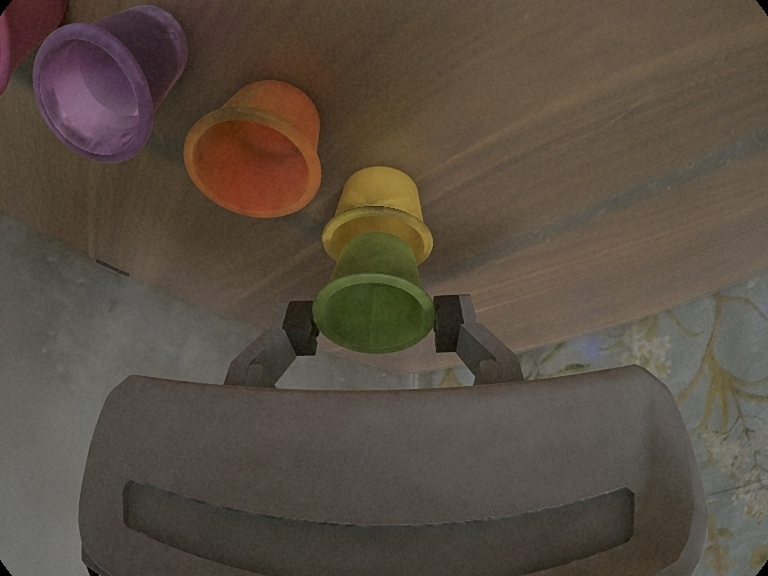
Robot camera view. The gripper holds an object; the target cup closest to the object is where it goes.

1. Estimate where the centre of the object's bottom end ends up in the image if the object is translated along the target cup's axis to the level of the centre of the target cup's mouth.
[378, 246]
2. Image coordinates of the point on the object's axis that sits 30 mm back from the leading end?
[374, 307]
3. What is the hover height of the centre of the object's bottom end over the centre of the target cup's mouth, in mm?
8.5 mm
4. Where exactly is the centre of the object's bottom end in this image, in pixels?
[377, 261]
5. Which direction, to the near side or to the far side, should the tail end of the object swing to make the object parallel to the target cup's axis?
Far side
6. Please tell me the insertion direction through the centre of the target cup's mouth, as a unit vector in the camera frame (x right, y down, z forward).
[0.05, -0.88, 0.47]
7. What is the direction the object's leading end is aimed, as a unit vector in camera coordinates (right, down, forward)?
[0.02, -0.70, 0.72]
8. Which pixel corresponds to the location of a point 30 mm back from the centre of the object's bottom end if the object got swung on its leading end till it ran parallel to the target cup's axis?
[373, 318]
